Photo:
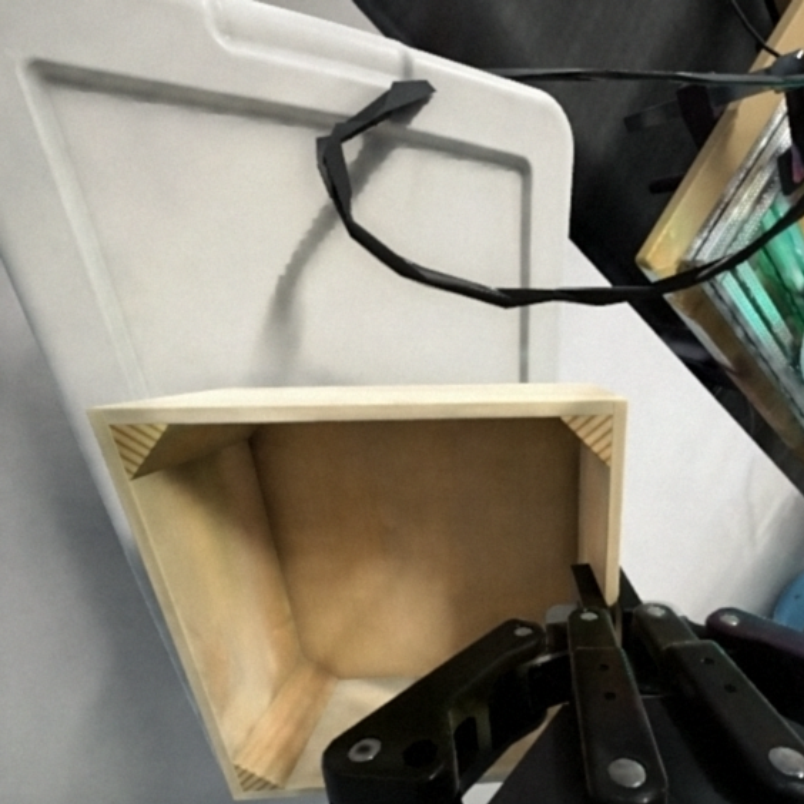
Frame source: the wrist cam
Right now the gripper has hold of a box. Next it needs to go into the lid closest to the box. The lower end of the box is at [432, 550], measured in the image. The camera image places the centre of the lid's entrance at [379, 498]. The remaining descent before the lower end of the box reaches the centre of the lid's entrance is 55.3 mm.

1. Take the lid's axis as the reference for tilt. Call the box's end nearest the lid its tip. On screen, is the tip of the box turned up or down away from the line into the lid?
down
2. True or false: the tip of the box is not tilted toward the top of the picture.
True
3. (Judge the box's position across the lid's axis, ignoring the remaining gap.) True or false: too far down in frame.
True
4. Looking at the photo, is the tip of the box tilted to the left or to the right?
To the right.
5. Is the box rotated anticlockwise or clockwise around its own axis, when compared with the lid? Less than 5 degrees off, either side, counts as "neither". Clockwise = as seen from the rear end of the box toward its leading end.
neither
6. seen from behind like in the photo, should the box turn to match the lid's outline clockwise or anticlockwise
clockwise
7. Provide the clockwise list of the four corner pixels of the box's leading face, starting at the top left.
[226, 388], [591, 382], [584, 670], [304, 685]
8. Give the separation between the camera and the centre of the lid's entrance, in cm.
24.8 cm
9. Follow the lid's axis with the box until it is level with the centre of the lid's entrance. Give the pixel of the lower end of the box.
[399, 500]
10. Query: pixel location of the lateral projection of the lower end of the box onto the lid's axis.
[409, 548]
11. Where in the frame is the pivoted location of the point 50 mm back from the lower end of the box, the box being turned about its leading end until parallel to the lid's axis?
[476, 618]
